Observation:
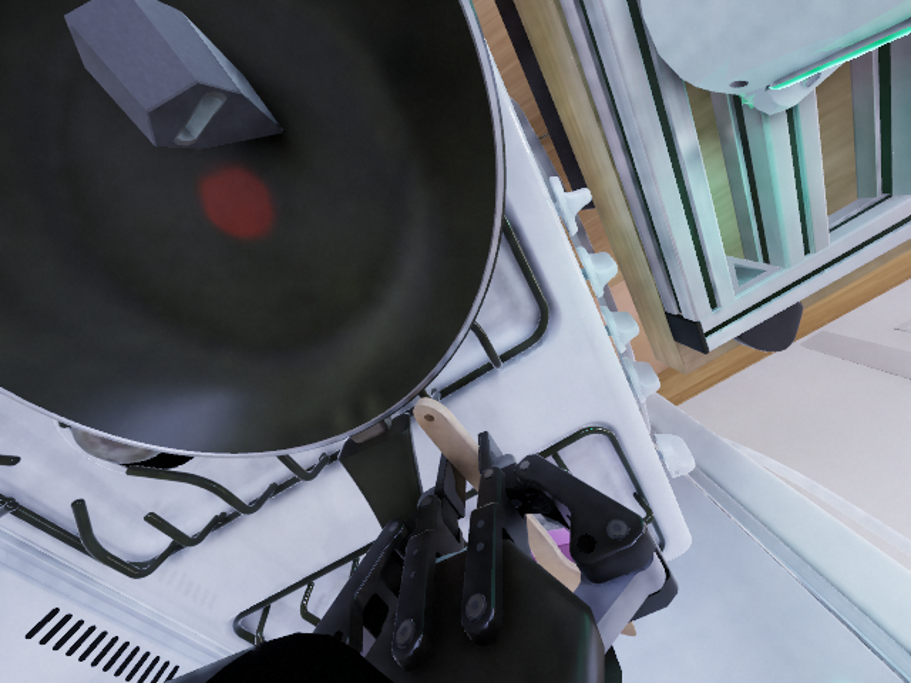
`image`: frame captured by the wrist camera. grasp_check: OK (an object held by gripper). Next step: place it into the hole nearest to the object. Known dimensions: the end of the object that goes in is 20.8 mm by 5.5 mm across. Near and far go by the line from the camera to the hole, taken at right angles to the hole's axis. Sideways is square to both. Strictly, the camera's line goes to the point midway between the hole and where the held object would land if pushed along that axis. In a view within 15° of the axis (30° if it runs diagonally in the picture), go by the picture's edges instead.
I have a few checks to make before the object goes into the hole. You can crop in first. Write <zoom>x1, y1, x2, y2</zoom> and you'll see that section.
<zoom>50, 0, 600, 550</zoom>
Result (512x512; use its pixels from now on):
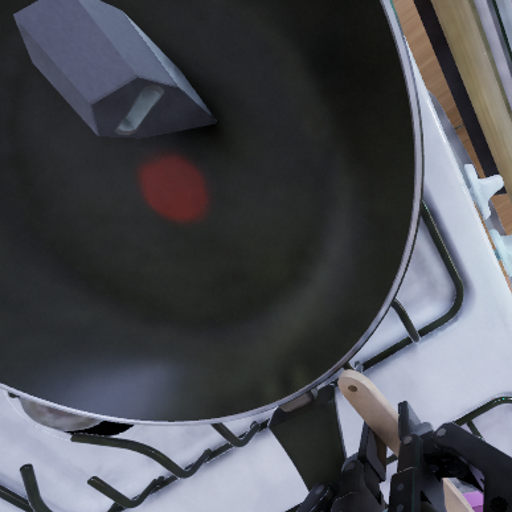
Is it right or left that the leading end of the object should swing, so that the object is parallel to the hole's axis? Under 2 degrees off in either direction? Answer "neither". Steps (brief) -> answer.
Leading end at [344, 373]
50 mm back along its center line: [388, 425]
If it were straight, that would be at [389, 428]
The difference has a component of 0.7 px right
At about 1.6 px/mm, that's 0.7 / 1.6 = 0.4 mm
Its rear end leans asin(0.4 / 50) = 0° that way
=> neither
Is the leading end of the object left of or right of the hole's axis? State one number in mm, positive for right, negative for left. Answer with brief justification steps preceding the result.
Leading end at [344, 373], hole at [139, 111]
Gap along the axis ≈ 143.9 mm
Pushed straight in, it lands at [131, 115]
Its miss has a component of 8.6 px left
Scale that way ≈ 2.68 px/mm
Offset = 8.6 / 2.68 = 3.2 mm
=> -3.2
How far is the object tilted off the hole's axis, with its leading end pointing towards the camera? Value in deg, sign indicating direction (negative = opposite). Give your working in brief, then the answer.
Leading end at [344, 373]
50 mm back along its center line: [388, 425]
If it were straight, that would be at [389, 428]
The difference has a component of 3.0 px farther from the camera
At about 1.04 px/mm, that's 3.0 / 1.04 = 2.9 mm
Its rear end leans asin(2.9 / 50) = 3° that way, so its leading end points closer to the camera
=> 3
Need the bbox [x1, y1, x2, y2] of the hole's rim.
[120, 90, 159, 131]
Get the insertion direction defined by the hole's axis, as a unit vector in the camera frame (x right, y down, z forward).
[-0.53, -0.77, -0.35]
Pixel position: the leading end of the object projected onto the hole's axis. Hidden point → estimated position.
[348, 370]
